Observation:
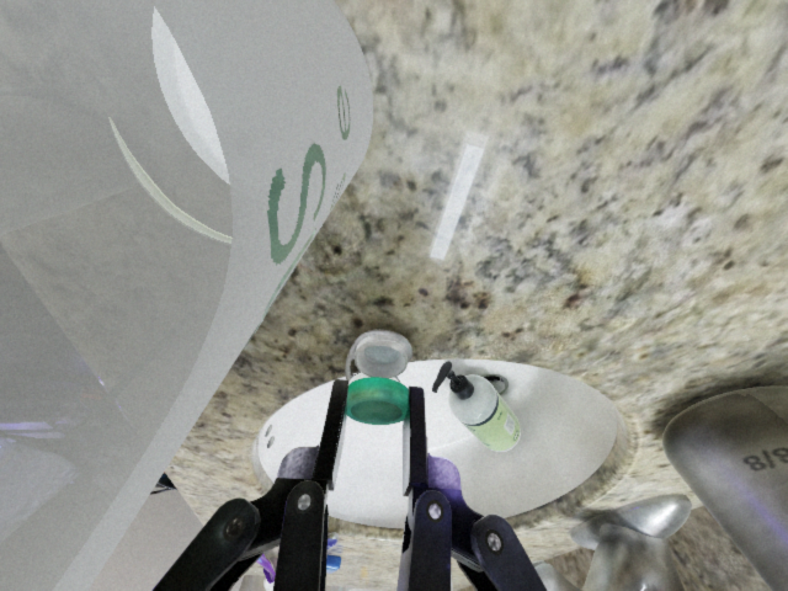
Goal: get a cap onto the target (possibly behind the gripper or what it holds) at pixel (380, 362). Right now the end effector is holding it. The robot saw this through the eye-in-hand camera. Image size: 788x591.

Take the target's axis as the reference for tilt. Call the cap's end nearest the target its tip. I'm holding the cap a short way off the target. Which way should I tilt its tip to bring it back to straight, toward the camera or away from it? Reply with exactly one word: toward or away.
away
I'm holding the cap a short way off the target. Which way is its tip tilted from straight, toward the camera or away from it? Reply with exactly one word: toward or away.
toward
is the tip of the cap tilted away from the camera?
no
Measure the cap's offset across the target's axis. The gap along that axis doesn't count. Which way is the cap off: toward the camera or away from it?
Away from the camera, 7.3 mm.
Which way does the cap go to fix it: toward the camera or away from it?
Toward the camera, 7.3 mm.
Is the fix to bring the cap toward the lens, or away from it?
Toward the lens, 7.3 mm.
